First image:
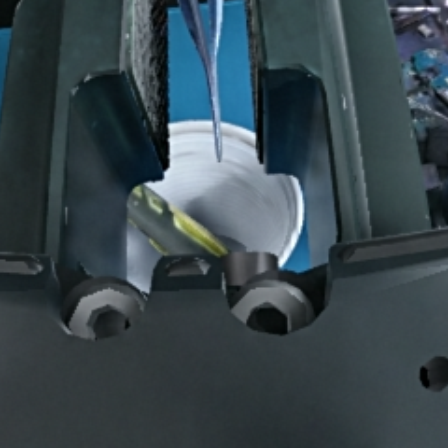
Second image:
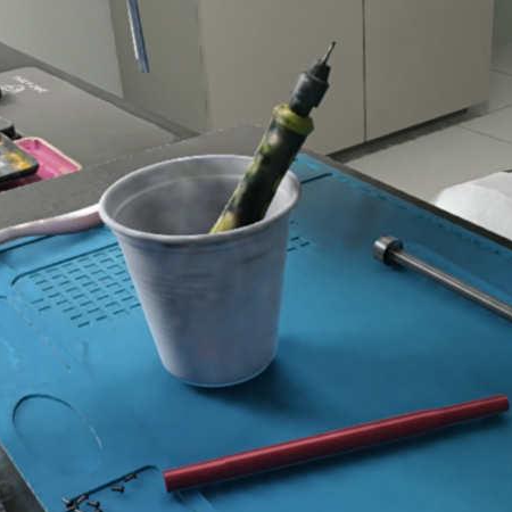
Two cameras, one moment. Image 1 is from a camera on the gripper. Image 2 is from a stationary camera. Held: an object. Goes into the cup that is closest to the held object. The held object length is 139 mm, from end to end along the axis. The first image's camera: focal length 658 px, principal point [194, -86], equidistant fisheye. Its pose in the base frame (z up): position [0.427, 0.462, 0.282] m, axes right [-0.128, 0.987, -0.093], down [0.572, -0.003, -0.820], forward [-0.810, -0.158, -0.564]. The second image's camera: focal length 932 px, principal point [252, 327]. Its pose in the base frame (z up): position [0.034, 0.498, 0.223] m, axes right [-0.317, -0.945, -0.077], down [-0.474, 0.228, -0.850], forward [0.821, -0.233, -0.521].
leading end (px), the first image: [220, 149]
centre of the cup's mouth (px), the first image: [191, 205]
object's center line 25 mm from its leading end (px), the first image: [213, 94]
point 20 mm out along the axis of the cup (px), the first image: [184, 172]
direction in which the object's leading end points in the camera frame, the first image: [0.09, 0.78, 0.62]
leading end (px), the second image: [143, 71]
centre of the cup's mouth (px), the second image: [200, 192]
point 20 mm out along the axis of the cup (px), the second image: [194, 136]
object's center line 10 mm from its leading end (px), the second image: [138, 39]
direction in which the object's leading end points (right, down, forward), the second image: [0.11, 0.88, 0.47]
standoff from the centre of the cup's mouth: 42 mm
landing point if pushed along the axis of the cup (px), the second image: [160, 192]
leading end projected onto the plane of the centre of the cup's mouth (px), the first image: [228, 225]
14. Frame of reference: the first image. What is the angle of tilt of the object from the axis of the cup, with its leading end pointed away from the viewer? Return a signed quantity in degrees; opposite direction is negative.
4
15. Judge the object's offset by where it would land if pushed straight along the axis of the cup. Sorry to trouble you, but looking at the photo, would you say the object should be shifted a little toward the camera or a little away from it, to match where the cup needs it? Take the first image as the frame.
away
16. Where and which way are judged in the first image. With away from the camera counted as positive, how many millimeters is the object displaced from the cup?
-9 mm
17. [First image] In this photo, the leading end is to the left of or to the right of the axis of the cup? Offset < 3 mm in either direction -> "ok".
right
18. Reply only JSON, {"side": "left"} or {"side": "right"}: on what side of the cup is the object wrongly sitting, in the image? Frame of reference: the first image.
{"side": "right"}
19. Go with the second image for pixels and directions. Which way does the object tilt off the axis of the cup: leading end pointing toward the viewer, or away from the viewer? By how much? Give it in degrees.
4° toward
